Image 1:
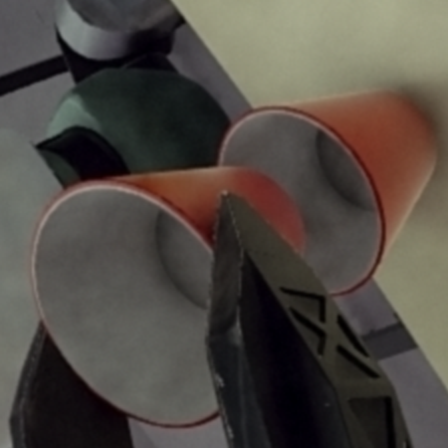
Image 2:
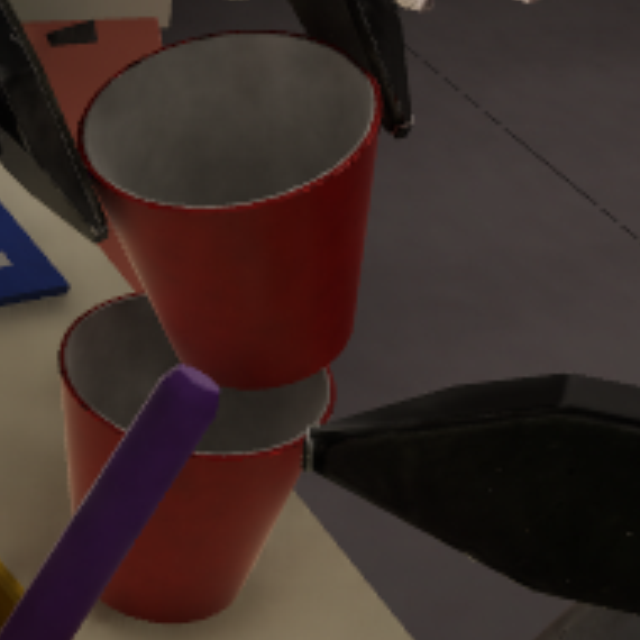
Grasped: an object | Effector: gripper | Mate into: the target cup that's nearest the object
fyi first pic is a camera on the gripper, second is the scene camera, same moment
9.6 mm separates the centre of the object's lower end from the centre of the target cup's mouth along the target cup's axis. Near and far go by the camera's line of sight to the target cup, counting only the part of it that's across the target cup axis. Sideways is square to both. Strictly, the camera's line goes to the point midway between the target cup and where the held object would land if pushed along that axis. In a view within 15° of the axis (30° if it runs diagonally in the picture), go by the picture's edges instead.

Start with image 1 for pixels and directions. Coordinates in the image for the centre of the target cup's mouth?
[293, 206]
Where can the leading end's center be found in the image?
[242, 231]
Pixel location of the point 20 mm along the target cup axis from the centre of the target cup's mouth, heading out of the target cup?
[242, 241]
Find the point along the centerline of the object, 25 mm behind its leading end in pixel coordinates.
[192, 267]
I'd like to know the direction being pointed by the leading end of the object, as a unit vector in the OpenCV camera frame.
[0.47, -0.31, 0.83]
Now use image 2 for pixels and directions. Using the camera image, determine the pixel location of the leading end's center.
[262, 326]
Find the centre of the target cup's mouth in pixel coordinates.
[198, 369]
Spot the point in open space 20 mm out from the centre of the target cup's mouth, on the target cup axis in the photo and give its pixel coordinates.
[214, 283]
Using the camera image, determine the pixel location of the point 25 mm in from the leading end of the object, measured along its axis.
[246, 225]
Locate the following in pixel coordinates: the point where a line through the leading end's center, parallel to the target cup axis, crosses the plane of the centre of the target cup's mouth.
[254, 367]
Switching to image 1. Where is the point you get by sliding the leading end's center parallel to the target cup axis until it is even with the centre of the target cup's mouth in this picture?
[265, 216]
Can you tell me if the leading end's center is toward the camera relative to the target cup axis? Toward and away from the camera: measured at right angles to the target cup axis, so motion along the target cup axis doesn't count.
no
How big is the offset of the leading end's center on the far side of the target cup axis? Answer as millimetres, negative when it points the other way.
11.2
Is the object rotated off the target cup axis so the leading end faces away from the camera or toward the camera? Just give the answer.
away
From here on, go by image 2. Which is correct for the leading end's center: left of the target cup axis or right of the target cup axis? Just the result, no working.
right
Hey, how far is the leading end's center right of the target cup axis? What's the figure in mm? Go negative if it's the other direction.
10.5
